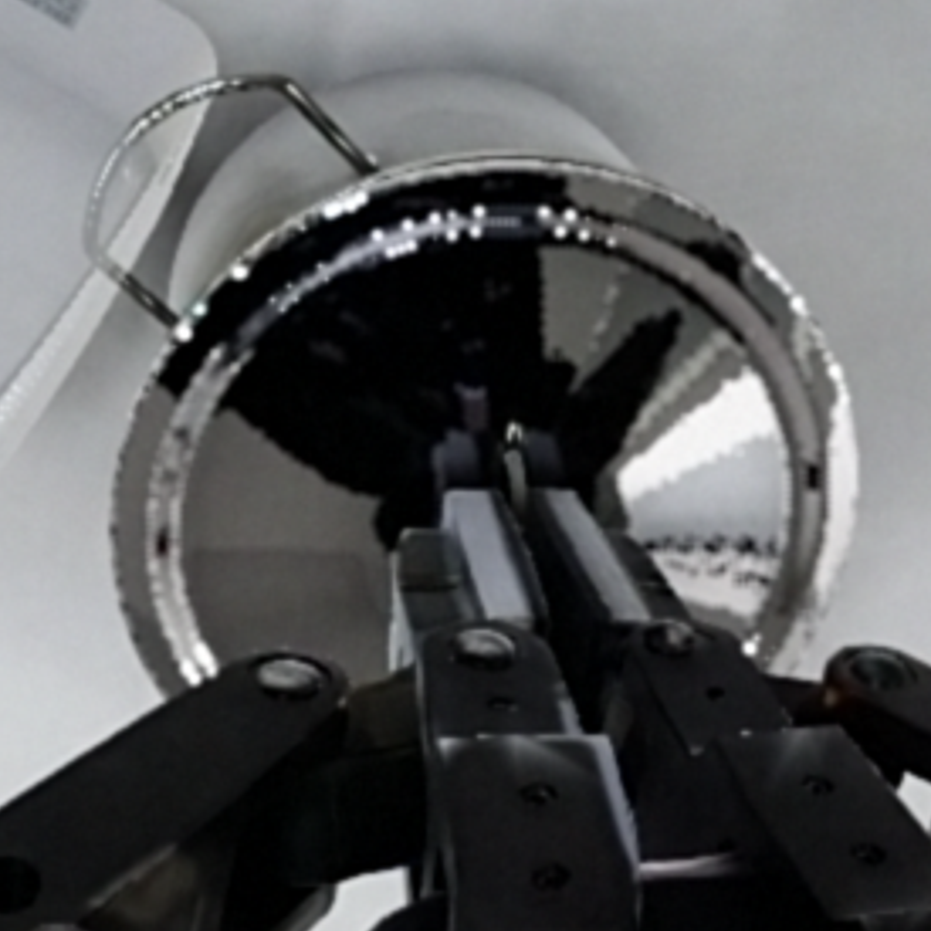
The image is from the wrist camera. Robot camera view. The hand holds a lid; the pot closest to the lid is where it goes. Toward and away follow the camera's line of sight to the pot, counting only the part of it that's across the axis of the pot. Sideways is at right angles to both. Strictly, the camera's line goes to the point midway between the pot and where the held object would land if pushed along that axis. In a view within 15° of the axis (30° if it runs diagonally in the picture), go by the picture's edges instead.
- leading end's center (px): [495, 538]
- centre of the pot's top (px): [488, 510]
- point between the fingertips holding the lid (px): [501, 559]
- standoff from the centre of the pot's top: 5.8 mm
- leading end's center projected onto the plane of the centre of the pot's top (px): [487, 514]

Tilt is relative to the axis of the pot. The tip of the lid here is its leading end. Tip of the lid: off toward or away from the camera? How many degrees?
Away, 4°

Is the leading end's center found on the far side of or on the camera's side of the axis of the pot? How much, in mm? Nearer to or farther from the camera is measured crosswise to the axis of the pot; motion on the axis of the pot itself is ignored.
0.6 mm to the far side
